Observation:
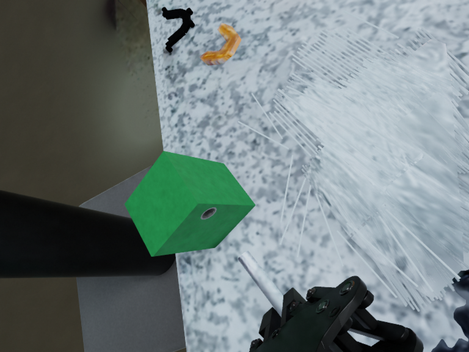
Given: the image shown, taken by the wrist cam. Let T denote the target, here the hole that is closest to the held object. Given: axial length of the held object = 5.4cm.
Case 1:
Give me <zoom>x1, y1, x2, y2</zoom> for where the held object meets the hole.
<zoom>160, 180, 300, 320</zoom>
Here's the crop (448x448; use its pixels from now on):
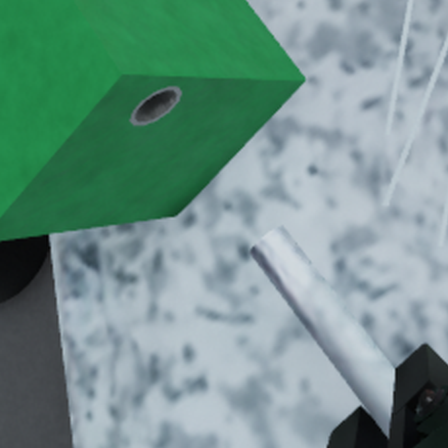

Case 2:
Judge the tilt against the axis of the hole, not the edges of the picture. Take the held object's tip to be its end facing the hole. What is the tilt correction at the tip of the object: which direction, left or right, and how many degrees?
Right, 3°

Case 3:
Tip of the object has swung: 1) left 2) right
1

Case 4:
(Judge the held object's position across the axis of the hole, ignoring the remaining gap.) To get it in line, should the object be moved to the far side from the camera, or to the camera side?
To the camera side, 7.1 mm.

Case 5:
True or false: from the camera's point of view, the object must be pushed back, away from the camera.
False
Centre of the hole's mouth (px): (156, 106)
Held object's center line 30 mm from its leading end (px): (375, 382)
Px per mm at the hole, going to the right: 5.4
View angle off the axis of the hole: 65°
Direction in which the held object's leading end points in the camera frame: [-0.59, -0.68, 0.43]
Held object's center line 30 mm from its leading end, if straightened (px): (367, 388)
